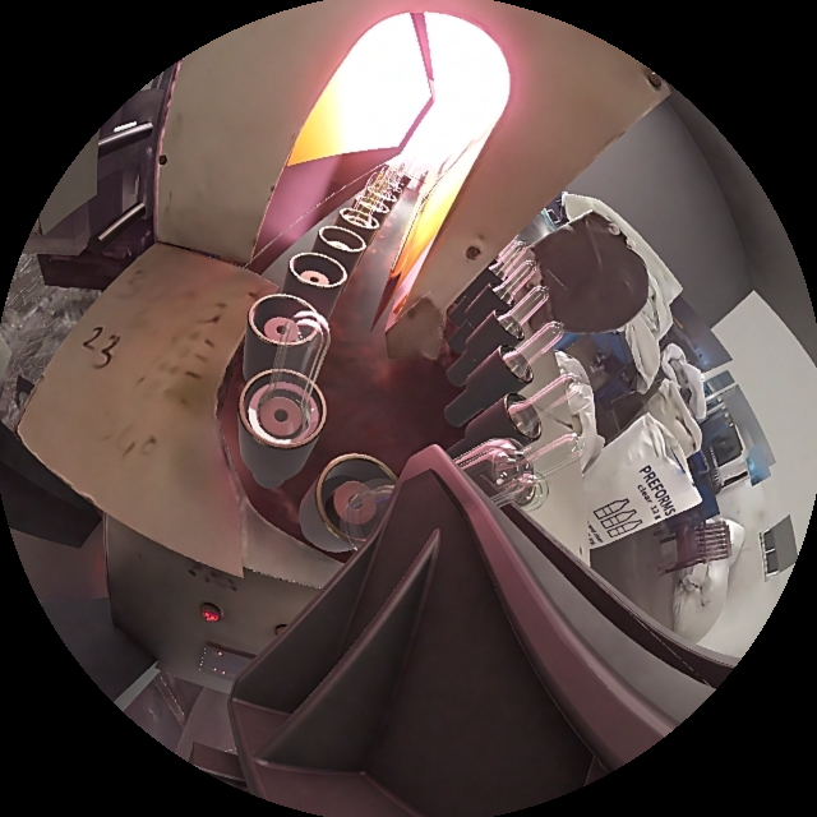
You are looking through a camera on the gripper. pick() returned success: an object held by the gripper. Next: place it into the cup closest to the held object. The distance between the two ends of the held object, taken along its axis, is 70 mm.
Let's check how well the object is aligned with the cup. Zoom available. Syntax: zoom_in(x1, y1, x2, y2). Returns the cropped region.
zoom_in(220, 410, 580, 770)
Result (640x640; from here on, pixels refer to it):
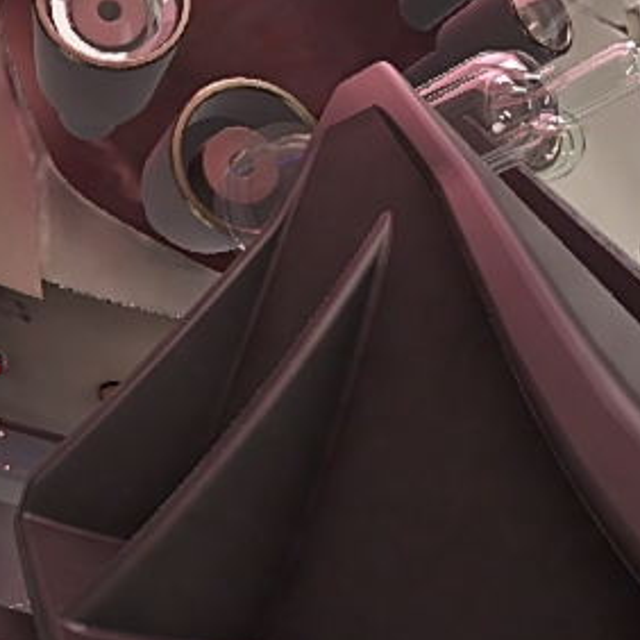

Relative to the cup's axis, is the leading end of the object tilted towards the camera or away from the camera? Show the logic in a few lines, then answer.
If it were straight, the object would be seen about 23° from end-on
It's seen about 32° from end-on
Its back end leans 32 - 23 = 9° away from the camera, so its leading end points towards the camera
Answer: Towards

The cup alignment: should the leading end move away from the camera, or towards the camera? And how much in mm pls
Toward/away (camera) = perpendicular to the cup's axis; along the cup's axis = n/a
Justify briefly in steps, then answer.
Leading end at (267, 211), cup at (255, 156)
Gap along the axis ≈ 4.2 mm
Pushed straight in, it lands at (260, 214)
Its miss has a component of 23.1 px towards the camera
Scale that way ≈ 4.07 px/mm
Offset = 23.1 / 4.07 = 5.7 mm
Answer: 5.7 mm away

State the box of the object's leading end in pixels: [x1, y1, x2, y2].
[213, 155, 316, 268]

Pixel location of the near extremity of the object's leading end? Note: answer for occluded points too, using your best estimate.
(221, 237)

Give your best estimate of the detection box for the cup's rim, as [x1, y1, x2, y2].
[182, 87, 321, 229]

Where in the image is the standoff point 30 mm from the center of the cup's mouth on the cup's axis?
(313, 116)

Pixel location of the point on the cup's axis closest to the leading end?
(261, 152)
